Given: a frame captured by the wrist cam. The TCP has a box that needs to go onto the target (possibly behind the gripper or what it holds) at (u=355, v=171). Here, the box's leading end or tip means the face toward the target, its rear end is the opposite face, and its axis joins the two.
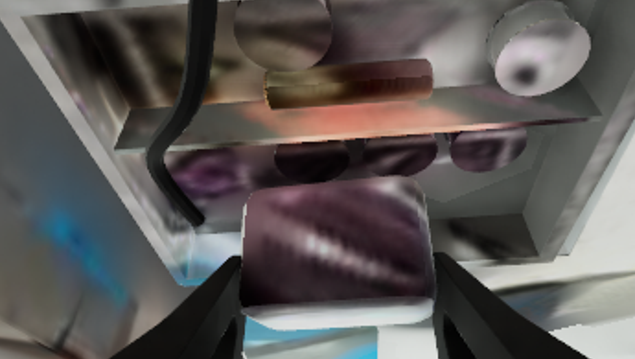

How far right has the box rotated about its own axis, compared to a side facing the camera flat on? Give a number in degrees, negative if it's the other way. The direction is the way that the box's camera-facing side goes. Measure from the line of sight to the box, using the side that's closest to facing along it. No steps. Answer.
-9.1
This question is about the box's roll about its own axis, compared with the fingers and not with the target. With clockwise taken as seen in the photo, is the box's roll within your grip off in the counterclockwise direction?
Yes
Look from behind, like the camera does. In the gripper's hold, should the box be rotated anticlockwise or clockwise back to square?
It should be rotated clockwise by 10.2 degrees.
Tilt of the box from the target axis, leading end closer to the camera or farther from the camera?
Closer
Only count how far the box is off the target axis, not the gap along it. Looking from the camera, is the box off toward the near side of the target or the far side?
Near side
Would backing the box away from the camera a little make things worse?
No
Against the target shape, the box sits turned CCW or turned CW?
CCW
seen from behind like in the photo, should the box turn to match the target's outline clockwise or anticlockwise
clockwise
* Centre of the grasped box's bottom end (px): [337, 201]
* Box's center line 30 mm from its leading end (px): [339, 310]
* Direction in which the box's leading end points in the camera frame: [-0.02, -0.86, 0.51]
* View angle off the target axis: 48.8 degrees
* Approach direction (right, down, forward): [-0.04, -0.73, 0.68]
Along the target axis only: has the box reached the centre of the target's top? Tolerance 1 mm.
No
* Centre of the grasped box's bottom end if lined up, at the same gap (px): [358, 209]
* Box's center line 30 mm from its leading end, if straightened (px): [341, 301]
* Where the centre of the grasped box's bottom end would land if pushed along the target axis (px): [335, 162]
